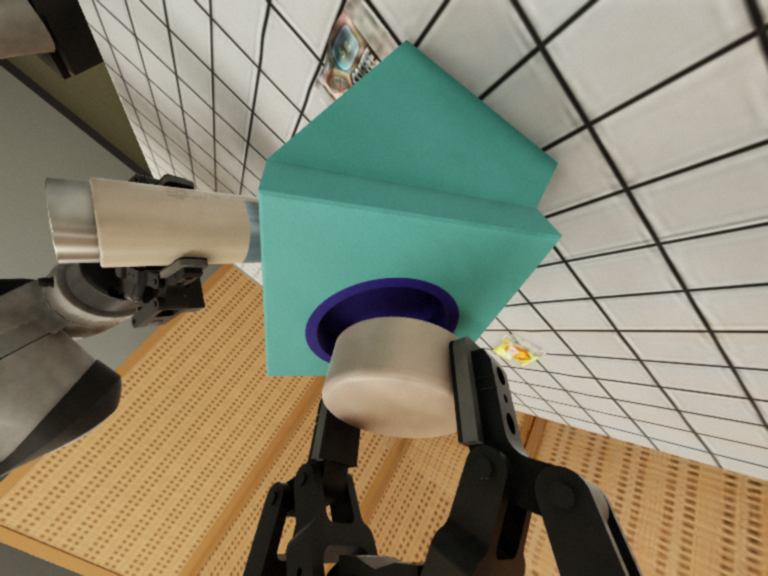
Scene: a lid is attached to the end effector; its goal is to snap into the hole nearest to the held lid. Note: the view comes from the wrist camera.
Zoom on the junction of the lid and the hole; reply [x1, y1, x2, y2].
[260, 200, 530, 470]
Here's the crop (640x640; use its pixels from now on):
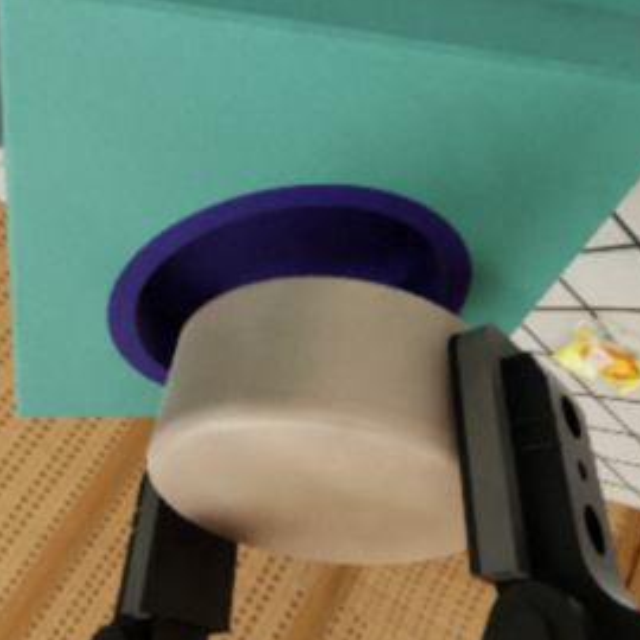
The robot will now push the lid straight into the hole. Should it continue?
No. Tilt the lid's tail end 15 deg right and 3 deg farther from the camera, pivoting on its leading end. Move the lid 6 mm left and 2 mm closer to the camera. Then push it straight in.
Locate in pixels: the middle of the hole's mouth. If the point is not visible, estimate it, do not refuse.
[294, 313]
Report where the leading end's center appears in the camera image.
[333, 374]
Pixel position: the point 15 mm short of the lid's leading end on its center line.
[326, 444]
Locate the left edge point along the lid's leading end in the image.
[182, 368]
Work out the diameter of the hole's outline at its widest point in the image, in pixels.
316
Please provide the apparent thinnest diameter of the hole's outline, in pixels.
181
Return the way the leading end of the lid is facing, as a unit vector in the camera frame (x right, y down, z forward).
[0.12, -0.71, 0.69]
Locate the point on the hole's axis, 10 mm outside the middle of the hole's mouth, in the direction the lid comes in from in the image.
[301, 353]
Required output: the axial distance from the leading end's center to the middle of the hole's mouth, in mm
15
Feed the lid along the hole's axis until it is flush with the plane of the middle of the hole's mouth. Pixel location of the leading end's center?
[320, 312]
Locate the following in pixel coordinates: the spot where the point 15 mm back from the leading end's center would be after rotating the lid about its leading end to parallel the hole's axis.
[347, 445]
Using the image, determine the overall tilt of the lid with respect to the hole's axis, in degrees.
15
